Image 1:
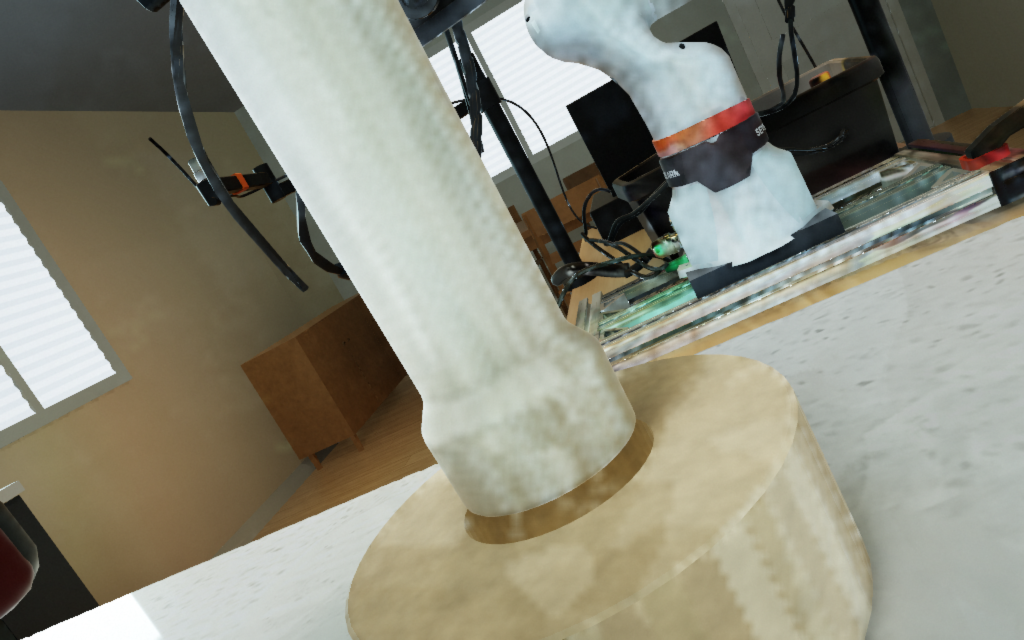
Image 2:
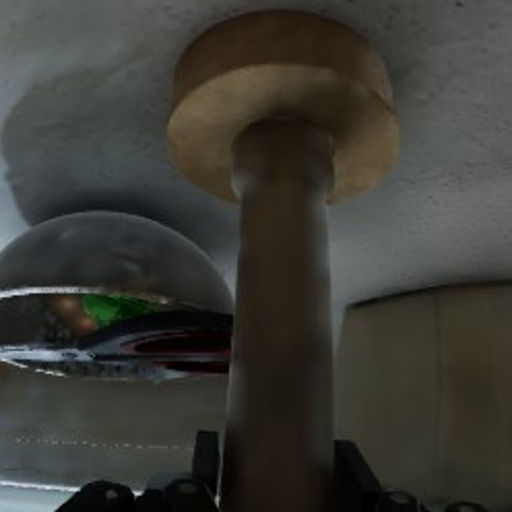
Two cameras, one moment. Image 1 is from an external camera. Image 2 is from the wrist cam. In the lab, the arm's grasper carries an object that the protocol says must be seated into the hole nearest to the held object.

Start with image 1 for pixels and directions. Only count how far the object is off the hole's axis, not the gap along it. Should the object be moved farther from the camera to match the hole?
No
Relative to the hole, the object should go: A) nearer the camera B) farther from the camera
A
